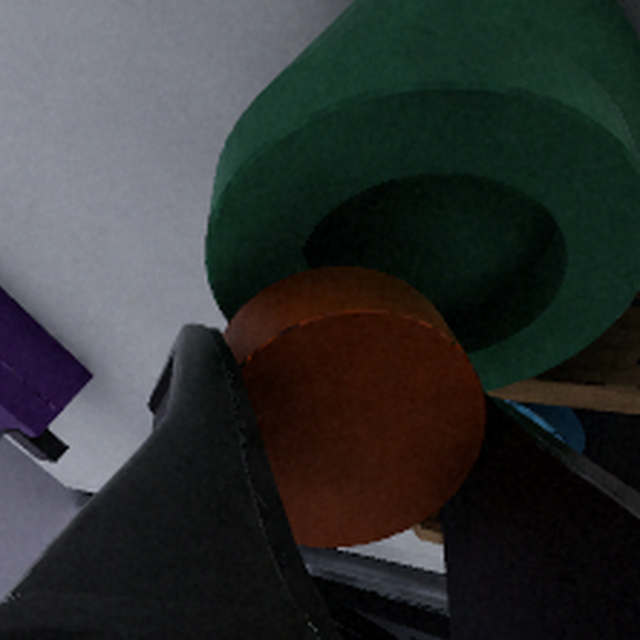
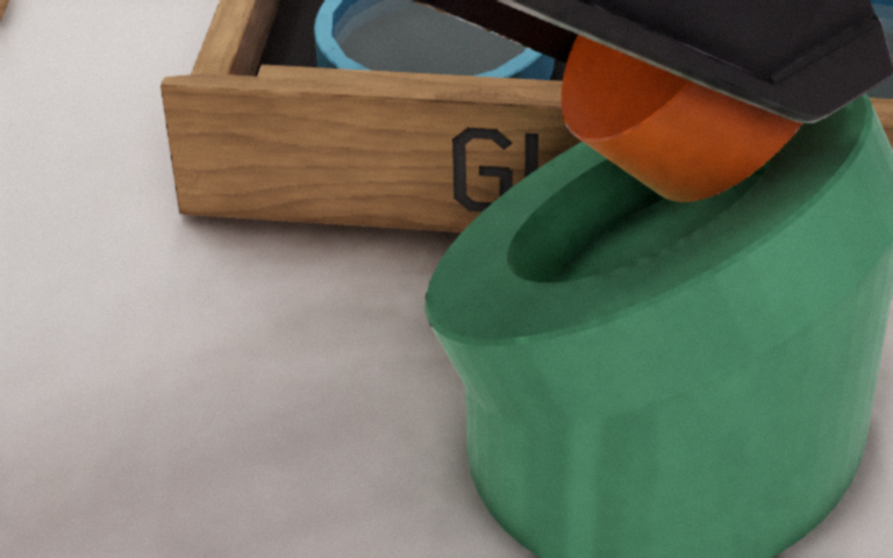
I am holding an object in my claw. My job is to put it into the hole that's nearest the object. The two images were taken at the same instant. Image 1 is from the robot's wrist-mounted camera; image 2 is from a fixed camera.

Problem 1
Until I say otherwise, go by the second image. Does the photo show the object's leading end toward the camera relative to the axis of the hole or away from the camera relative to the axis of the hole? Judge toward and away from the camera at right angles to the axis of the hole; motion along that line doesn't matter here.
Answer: Toward
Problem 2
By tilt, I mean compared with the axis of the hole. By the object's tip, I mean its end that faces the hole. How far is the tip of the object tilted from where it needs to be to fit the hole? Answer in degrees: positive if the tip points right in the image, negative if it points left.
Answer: +24.4°
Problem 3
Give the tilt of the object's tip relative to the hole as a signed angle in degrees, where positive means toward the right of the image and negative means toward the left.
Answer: +24.4°
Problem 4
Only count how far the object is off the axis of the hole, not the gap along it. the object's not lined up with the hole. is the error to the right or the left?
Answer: to the right
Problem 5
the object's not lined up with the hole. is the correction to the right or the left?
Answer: to the left
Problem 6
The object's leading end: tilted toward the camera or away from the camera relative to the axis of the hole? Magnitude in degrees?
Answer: 11.7° away
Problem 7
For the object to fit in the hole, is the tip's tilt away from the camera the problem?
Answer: Yes
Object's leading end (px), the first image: (335, 382)
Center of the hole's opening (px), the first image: (432, 279)
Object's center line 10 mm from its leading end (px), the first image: (347, 418)
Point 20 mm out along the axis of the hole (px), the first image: (445, 398)
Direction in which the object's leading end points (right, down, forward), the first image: [-0.23, -0.44, 0.87]
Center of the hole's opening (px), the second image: (639, 197)
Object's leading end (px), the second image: (745, 78)
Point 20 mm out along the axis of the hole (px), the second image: (571, 63)
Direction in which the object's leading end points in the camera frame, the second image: [0.77, 0.48, 0.42]
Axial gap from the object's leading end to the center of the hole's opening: 8.6 mm
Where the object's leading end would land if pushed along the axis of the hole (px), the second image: (773, 136)
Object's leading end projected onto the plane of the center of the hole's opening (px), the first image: (335, 335)
